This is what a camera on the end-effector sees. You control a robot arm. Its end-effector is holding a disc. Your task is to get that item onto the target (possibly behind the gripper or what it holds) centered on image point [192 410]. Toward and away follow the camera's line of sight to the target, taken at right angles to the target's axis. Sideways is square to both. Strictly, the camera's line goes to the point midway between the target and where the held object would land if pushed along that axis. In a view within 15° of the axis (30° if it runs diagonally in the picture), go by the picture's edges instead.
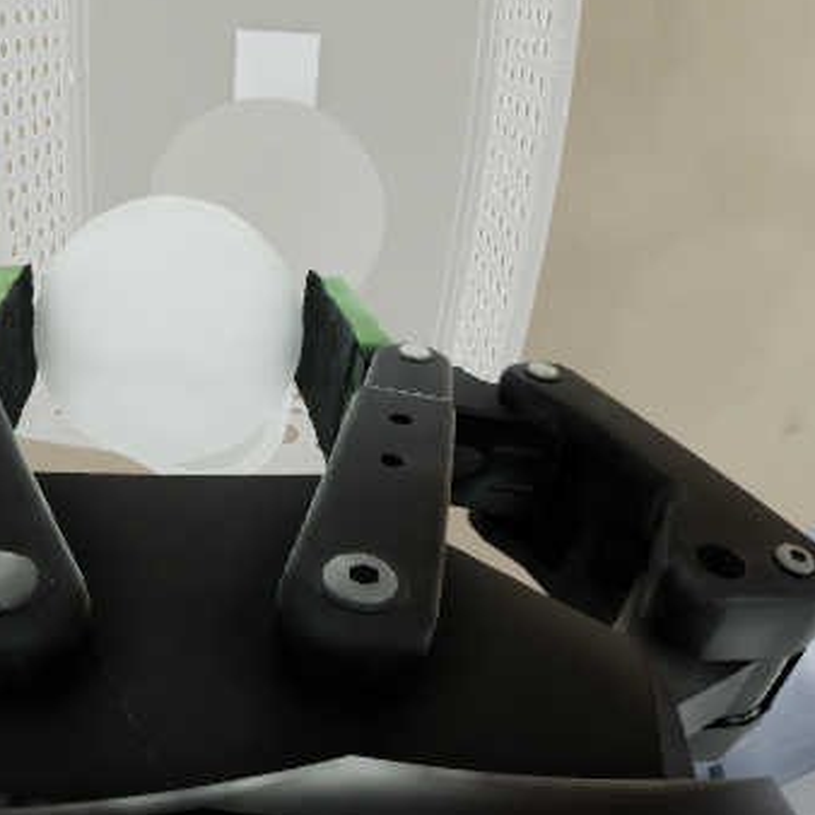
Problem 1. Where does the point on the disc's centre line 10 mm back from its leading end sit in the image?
(167, 335)
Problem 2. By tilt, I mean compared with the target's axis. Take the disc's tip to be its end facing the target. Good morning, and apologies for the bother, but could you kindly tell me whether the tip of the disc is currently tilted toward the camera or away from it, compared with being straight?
Away
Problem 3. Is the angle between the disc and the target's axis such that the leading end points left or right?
Left
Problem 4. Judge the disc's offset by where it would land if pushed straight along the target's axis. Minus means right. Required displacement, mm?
-12.8 mm
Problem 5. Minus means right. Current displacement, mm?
12.8 mm
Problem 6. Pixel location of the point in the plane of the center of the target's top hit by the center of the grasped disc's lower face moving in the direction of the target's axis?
(177, 303)
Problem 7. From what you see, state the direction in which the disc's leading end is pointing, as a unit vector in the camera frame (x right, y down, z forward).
[-0.11, -0.26, 0.96]
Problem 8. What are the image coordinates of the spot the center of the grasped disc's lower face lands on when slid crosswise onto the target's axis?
(183, 434)
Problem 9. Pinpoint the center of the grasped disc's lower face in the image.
(167, 322)
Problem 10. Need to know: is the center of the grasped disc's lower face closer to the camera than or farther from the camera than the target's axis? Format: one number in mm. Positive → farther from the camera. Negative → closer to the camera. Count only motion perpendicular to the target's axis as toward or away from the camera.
-24.8
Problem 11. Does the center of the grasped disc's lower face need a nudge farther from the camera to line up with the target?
Yes
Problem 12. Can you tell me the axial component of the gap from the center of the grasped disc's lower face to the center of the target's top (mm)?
9.8
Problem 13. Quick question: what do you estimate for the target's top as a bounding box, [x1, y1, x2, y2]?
[101, 324, 288, 485]
